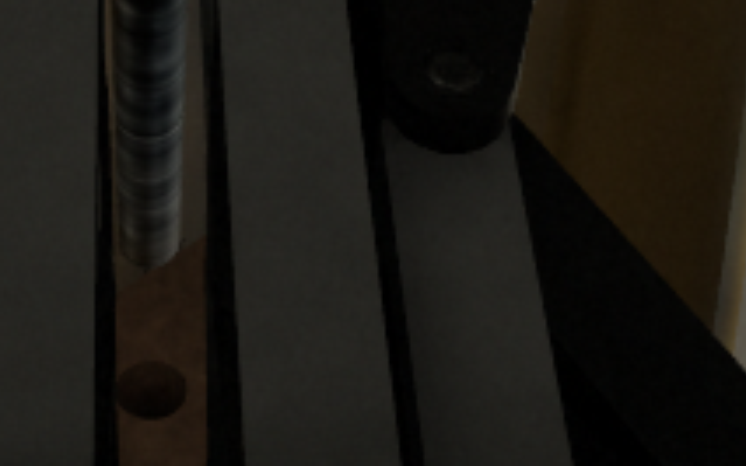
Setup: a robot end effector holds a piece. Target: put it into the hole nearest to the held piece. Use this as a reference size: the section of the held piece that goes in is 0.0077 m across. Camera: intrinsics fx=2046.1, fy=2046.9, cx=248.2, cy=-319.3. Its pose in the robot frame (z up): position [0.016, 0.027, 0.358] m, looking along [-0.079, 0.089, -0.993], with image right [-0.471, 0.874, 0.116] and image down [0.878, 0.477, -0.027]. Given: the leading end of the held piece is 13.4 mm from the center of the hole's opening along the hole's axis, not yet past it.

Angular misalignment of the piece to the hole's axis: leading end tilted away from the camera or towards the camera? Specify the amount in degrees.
21° away
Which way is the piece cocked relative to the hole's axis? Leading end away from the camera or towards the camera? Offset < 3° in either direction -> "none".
away
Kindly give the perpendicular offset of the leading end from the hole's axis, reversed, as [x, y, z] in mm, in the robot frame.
[5.7, 2.7, 9.6]
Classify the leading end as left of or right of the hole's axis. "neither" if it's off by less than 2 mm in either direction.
neither
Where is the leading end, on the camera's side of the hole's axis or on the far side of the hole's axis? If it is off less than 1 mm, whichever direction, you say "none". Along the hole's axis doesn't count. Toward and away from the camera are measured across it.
far side
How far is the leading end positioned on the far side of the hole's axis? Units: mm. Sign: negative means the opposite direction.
11.5
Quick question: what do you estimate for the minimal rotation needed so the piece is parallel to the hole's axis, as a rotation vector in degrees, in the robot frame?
[10, -19, -1]
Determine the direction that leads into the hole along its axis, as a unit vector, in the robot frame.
[0.72, 0.43, -0.55]
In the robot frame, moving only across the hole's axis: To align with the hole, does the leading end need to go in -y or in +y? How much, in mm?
2.7 mm +y
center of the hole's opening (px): [151, 389]
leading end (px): [148, 241]
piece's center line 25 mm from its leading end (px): [148, 156]
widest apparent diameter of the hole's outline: 72 px
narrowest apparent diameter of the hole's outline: 58 px
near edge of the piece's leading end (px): [148, 271]
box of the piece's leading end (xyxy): [117, 210, 180, 271]
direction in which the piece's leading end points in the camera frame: [-0.04, 0.60, 0.80]
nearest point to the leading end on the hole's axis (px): [151, 314]
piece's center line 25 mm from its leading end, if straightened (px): [149, 90]
